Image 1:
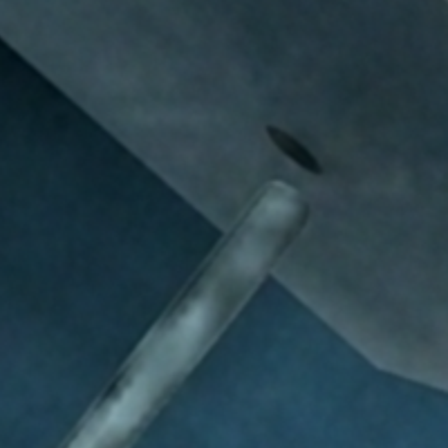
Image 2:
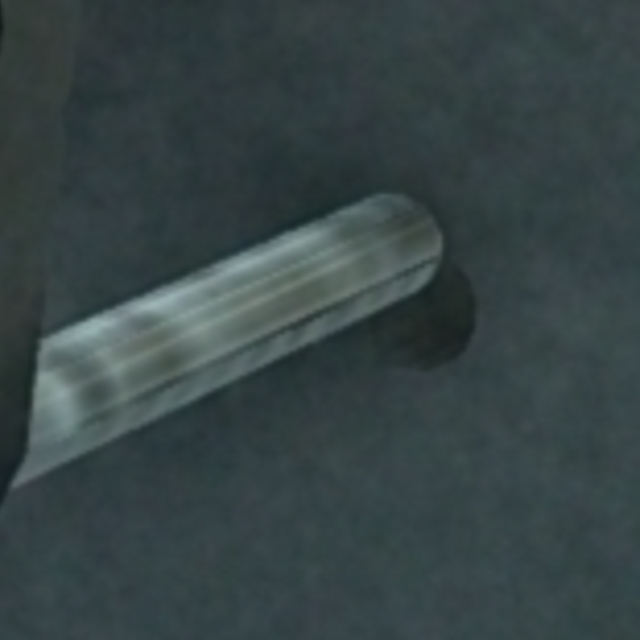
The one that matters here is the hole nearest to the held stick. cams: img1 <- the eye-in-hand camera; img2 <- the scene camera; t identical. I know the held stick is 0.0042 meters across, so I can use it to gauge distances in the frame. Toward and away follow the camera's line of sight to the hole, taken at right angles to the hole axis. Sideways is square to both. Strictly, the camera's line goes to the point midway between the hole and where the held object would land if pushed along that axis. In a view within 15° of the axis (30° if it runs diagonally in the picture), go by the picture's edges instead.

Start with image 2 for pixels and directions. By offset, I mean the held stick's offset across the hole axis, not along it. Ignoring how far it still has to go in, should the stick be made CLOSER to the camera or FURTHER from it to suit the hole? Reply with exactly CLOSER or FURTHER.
FURTHER

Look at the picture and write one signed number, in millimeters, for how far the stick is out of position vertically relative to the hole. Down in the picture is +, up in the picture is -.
-3 mm

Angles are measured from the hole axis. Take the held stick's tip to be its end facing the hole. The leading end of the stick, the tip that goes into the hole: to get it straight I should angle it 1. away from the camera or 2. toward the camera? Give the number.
2
